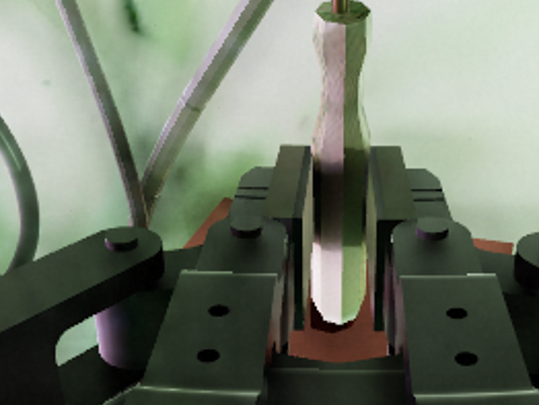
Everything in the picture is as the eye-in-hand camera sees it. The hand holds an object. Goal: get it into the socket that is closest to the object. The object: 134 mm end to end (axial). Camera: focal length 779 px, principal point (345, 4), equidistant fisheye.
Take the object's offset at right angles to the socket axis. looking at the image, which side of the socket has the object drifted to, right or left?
right
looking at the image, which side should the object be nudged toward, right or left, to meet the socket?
left
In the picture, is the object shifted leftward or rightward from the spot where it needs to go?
It's shifted rightward.
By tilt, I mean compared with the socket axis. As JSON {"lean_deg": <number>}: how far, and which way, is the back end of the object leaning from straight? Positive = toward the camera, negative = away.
{"lean_deg": 8}
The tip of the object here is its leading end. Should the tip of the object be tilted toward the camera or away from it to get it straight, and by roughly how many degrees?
Toward the camera, 8°
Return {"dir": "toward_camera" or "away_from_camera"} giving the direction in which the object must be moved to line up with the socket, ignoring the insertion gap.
{"dir": "away_from_camera"}
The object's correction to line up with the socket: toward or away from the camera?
Away
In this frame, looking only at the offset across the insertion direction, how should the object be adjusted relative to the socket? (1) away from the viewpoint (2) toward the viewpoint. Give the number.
1
